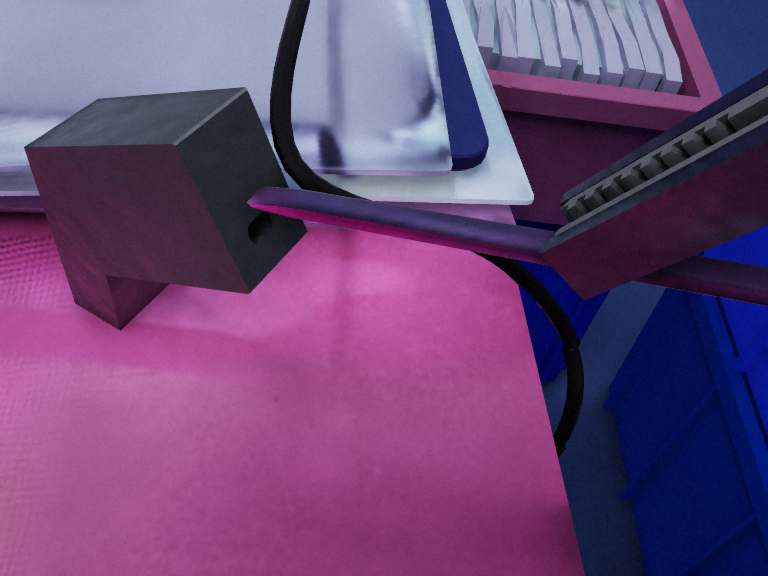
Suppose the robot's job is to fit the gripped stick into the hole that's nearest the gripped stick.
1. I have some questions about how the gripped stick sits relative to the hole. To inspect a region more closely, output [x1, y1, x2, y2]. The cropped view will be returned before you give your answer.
[190, 100, 370, 280]
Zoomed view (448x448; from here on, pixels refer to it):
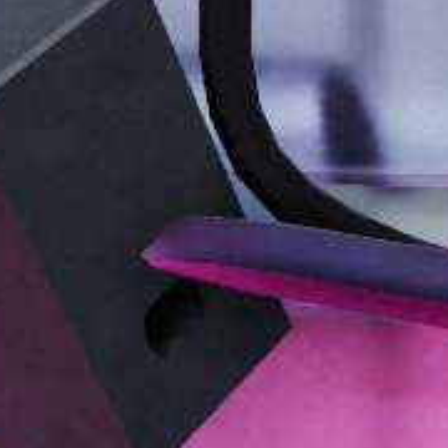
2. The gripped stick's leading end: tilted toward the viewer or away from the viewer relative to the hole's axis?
Toward
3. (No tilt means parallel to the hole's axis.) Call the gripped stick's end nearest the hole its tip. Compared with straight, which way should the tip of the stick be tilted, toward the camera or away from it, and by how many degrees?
Away from the camera, 9.7°
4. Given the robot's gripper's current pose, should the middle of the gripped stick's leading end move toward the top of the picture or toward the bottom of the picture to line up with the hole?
Down
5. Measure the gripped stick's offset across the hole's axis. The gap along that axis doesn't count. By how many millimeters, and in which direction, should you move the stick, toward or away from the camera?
4 mm away from the camera
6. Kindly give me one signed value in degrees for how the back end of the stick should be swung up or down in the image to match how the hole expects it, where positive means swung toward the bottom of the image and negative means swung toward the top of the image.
-6.4°
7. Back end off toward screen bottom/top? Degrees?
Toward screen bottom, 6.4°
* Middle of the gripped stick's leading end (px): (160, 238)
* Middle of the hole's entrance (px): (175, 317)
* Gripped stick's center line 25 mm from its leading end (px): (401, 281)
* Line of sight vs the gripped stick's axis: 56.0°
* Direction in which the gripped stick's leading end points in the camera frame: [-0.90, -0.19, 0.39]
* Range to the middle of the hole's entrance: 17.6 cm
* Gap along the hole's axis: 2 mm
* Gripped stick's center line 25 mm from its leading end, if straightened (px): (378, 246)
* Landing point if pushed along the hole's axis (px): (144, 238)
